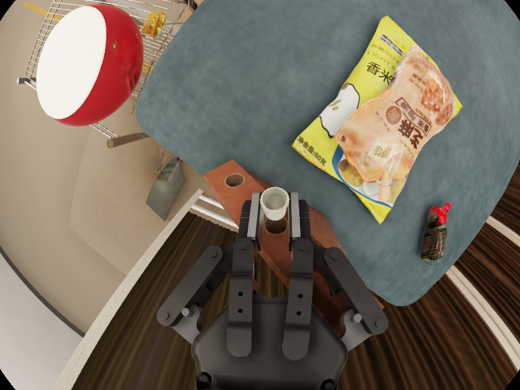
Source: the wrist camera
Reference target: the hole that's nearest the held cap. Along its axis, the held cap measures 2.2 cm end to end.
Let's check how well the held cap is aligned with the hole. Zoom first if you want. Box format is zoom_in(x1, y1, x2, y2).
zoom_in(220, 170, 320, 270)
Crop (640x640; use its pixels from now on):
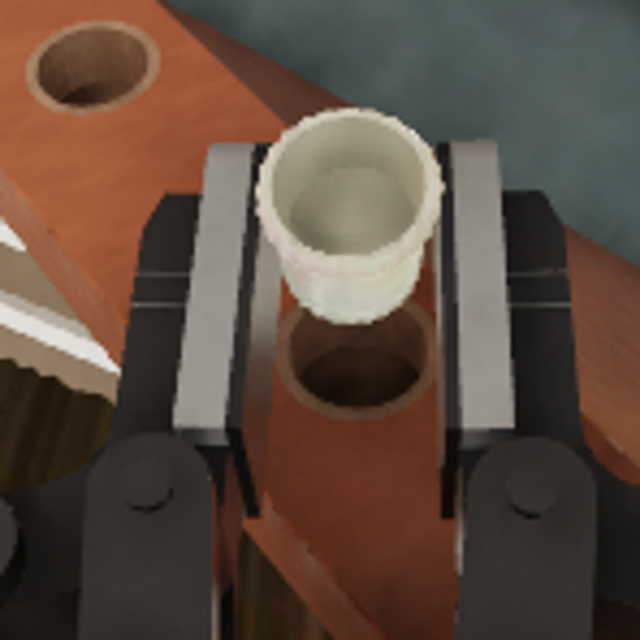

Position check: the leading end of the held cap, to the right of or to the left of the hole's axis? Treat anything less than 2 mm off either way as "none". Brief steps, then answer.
Leading end at (351, 266), hole at (357, 349)
Gap along the axis ≈ 17.5 mm
Pushed straight in, it lands at (356, 347)
Its miss has a component of 0.9 px to the left
Scale that way ≈ 7.71 px/mm
Offset = 0.9 / 7.71 = 0.1 mm
Answer: none

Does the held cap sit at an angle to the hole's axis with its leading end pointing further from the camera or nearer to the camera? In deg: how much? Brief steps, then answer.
If it were straight, the held cap would be seen about 37° from end-on
It's seen about 24° from end-on
Its back end leans 37 - 24 = 13° nearer to the camera, so its leading end points further from the camera
Answer: 13° further

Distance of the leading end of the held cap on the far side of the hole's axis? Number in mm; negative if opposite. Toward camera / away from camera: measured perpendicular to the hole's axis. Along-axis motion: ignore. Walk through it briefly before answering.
Leading end at (351, 266), hole at (357, 349)
Gap along the axis ≈ 17.5 mm
Pushed straight in, it lands at (356, 347)
Its miss has a component of 1.9 px further from the camera
Scale that way ≈ 6.39 px/mm
Offset = 1.9 / 6.39 = 0.3 mm
Answer: 0.3

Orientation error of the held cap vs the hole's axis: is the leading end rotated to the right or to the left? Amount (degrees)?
1° right

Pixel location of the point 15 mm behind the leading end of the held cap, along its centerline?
(345, 210)

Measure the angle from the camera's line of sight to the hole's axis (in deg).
34

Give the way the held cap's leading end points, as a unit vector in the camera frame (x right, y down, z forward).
[0.10, 0.48, 0.87]

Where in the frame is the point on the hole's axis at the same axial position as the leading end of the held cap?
(352, 268)
